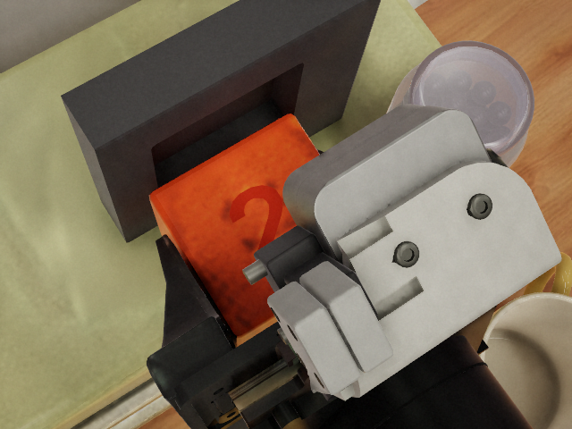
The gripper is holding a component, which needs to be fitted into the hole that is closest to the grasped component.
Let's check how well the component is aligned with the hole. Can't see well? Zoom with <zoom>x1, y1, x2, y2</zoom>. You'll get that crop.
<zoom>40, 10, 360, 330</zoom>
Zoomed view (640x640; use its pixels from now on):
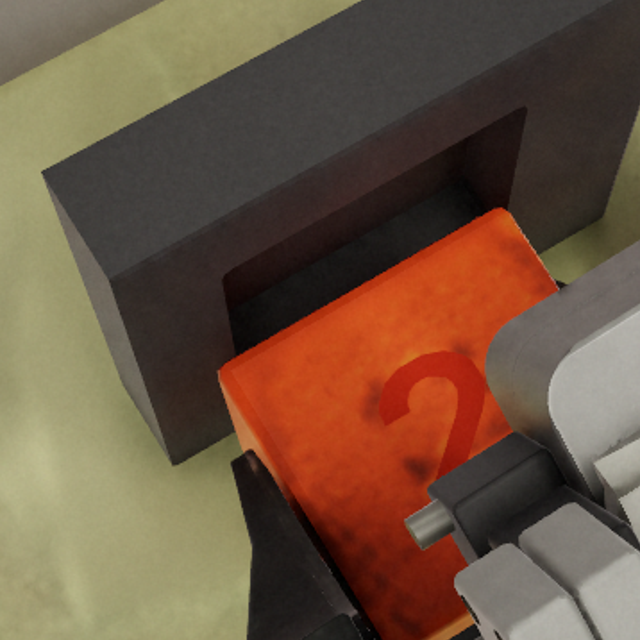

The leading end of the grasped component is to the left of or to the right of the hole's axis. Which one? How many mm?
10 mm left

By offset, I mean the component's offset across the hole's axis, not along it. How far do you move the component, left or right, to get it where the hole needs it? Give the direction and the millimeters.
10 mm right

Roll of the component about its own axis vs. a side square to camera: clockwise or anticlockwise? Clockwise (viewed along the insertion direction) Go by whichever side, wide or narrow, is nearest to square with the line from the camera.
Clockwise

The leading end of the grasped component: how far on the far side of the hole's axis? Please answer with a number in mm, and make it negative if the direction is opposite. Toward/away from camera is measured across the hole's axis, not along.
9

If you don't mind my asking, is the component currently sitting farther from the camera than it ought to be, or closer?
farther

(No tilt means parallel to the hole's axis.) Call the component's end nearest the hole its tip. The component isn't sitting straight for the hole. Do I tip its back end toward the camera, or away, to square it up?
Toward

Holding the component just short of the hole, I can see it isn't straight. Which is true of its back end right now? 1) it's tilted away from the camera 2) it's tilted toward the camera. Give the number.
1

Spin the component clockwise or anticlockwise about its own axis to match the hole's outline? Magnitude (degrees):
2 degrees clockwise

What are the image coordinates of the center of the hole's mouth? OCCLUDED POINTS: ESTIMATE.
[375, 253]

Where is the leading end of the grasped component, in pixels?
[361, 327]

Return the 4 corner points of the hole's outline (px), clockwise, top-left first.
[220, 275], [529, 102], [501, 236], [241, 387]

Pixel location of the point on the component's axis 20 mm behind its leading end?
[414, 412]

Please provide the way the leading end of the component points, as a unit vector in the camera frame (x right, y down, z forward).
[-0.53, -0.83, 0.17]

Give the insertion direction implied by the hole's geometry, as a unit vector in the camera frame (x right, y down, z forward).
[-0.54, -0.81, 0.21]

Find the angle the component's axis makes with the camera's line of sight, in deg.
76

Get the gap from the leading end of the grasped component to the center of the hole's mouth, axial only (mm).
8

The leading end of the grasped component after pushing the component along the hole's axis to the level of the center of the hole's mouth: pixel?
[339, 294]

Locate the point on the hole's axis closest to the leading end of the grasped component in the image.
[397, 287]

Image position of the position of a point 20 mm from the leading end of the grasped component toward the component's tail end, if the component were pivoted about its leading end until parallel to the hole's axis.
[415, 410]
